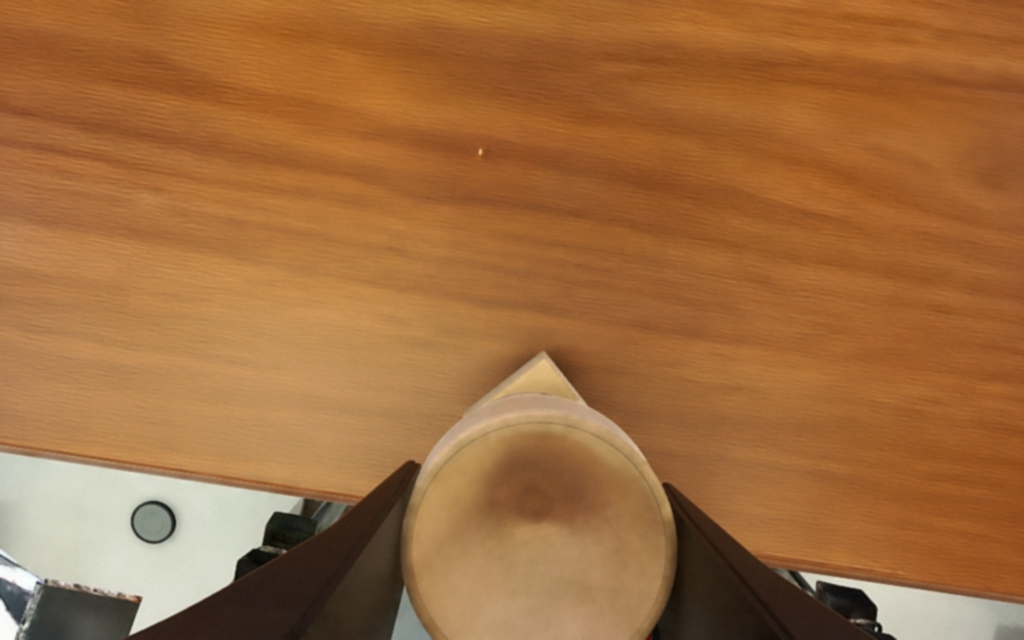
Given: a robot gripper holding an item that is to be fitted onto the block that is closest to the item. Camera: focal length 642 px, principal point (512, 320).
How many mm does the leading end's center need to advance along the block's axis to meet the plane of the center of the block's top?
Can't tell exactly when looking along the axis: probably 1 to 19 mm. A look from the side would help.
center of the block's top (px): (535, 433)
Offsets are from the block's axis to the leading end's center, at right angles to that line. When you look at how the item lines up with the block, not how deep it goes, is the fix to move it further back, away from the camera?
No
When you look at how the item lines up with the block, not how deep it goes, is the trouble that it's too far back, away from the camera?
Yes
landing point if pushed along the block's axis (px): (529, 464)
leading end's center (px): (530, 472)
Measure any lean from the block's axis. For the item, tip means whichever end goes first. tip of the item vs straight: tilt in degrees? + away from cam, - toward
+5°
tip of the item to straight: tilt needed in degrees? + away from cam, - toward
-5°
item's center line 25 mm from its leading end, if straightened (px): (530, 509)
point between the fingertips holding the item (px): (531, 484)
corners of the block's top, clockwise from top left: (457, 424), (545, 356), (613, 441), (525, 508)
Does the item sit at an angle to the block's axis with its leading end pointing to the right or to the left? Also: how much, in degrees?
1° left
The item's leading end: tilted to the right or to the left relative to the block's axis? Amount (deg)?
1° left
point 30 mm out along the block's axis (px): (537, 469)
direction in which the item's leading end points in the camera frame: [0.00, 0.00, 1.00]
